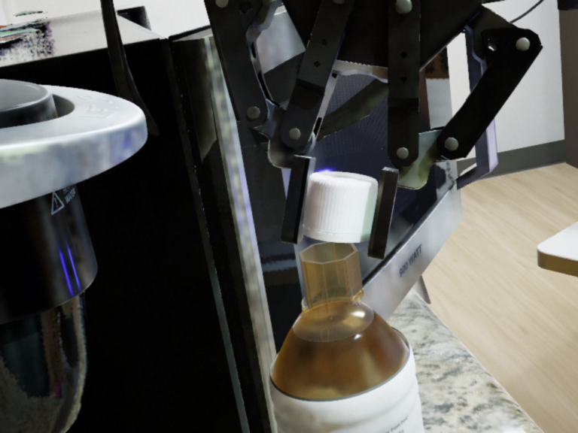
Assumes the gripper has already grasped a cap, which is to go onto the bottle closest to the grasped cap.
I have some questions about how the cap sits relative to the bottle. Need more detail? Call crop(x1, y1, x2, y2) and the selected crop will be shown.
crop(250, 160, 400, 310)
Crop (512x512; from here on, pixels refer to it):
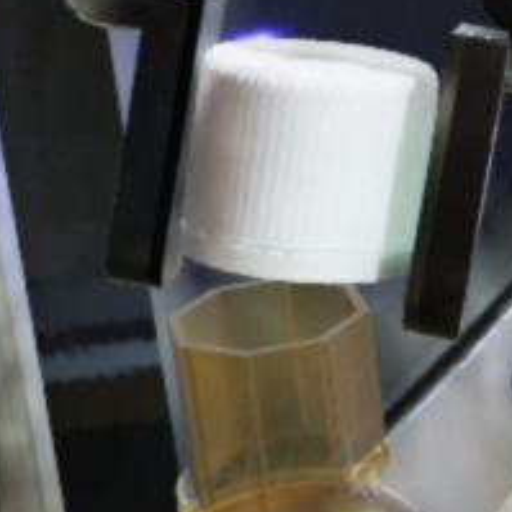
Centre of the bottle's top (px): (267, 313)
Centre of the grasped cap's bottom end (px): (299, 253)
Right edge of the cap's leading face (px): (423, 262)
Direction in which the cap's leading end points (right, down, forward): [-0.07, 0.98, 0.21]
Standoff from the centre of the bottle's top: 6.4 mm
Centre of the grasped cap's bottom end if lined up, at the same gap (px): (260, 265)
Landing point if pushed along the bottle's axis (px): (306, 301)
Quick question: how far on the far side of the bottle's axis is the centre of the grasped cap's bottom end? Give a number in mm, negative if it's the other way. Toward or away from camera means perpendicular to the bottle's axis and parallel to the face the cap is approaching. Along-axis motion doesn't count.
2.2
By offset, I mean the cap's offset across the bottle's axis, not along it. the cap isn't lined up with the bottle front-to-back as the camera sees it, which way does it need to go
forward, toward the camera
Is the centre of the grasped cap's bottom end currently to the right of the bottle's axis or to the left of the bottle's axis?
Right
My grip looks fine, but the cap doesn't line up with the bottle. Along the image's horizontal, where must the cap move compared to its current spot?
To the left of it.
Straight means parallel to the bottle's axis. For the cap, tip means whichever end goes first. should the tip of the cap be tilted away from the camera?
yes
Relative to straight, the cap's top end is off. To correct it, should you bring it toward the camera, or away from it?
toward
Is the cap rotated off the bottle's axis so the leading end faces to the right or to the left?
Left
